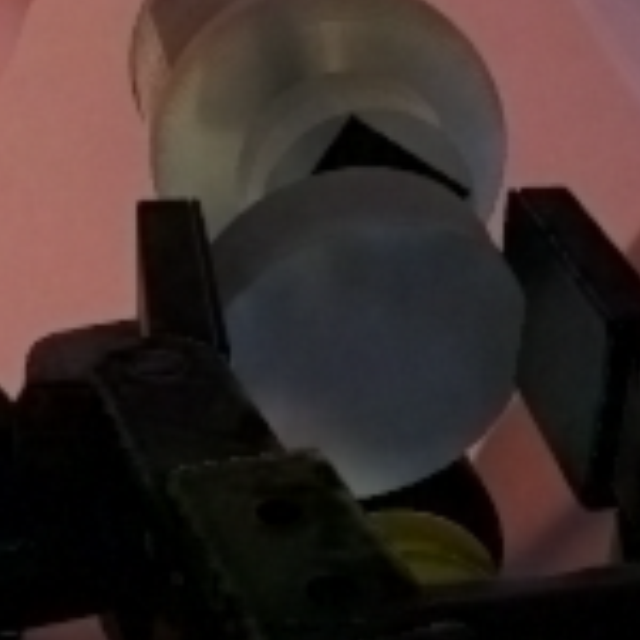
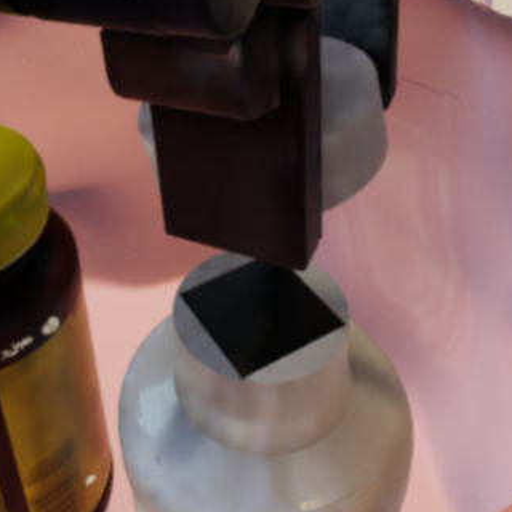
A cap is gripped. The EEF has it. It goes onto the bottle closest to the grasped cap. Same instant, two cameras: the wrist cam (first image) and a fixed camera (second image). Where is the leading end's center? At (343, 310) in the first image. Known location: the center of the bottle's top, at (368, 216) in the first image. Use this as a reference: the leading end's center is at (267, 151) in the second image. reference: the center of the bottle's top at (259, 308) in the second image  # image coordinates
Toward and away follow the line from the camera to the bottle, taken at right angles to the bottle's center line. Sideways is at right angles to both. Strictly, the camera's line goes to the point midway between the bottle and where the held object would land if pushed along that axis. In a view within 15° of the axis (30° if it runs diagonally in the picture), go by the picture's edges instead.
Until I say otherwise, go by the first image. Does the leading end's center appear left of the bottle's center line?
Yes
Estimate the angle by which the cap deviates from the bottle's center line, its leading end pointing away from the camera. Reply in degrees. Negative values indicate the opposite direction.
-11
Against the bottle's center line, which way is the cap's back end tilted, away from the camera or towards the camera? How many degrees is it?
11° away
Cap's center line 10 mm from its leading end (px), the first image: (363, 360)
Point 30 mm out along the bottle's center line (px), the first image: (421, 303)
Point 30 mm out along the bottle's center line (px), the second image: (256, 169)
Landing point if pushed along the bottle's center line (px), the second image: (269, 272)
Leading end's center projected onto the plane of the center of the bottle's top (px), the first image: (304, 230)
